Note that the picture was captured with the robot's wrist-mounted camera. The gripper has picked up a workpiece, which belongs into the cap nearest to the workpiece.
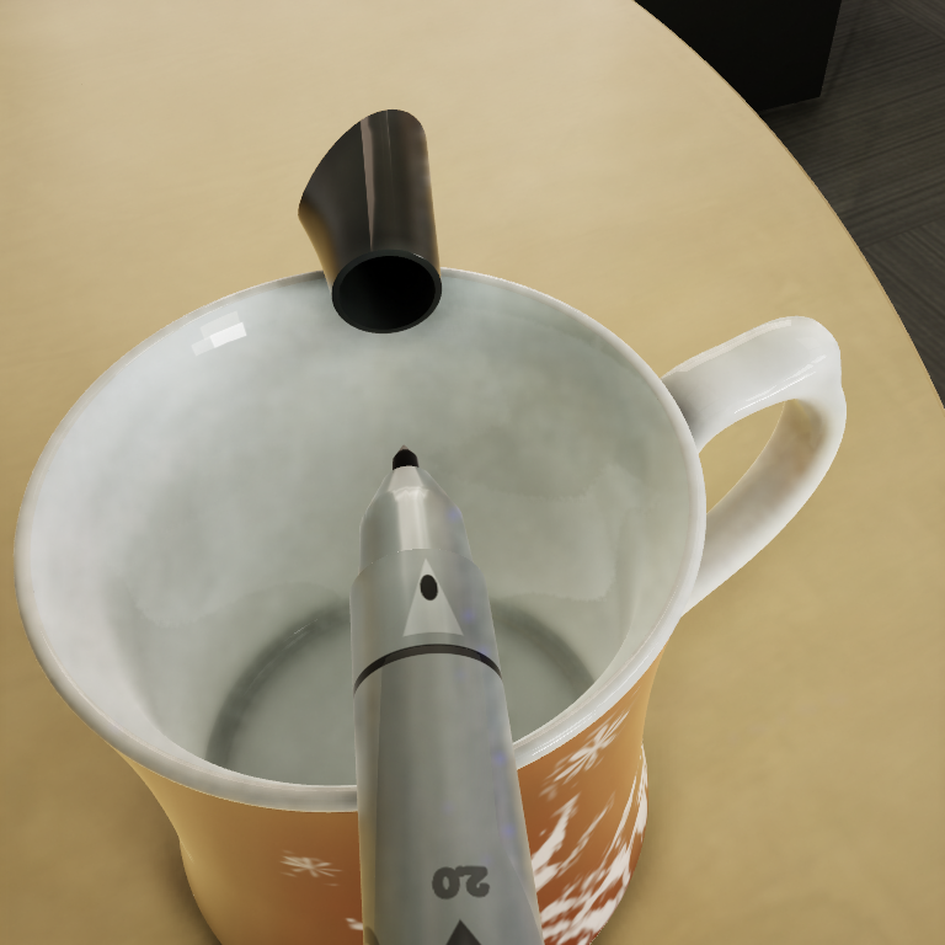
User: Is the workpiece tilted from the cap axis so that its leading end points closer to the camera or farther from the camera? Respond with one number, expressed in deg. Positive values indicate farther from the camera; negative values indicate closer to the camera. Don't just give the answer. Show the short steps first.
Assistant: If it were straight, the workpiece would be seen about 48° from end-on
It's seen about 43° from end-on
Its tail end leans 48 - 43 = 5° closer to the camera, so its leading end points farther from the camera
Answer: 5

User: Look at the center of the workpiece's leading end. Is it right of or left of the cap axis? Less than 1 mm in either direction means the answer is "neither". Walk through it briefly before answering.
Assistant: Leading end at (403,444), cap at (387,293)
Gap along the axis ≈ 32.6 mm
Pushed straight in, it lands at (385,275)
Its miss has a component of 0.2 px left
Scale that way ≈ 6.94 px/mm
Offset = 0.2 / 6.94 = 0.0 mm
Answer: neither

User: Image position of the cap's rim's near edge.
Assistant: (383,255)

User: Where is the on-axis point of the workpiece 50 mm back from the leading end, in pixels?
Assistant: (440,811)

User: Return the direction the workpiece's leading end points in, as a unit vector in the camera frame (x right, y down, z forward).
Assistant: [-0.11, -0.70, 0.71]

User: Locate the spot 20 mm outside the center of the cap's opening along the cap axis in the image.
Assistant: (398,391)

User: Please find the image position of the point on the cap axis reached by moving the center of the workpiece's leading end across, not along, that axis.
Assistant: (405,462)
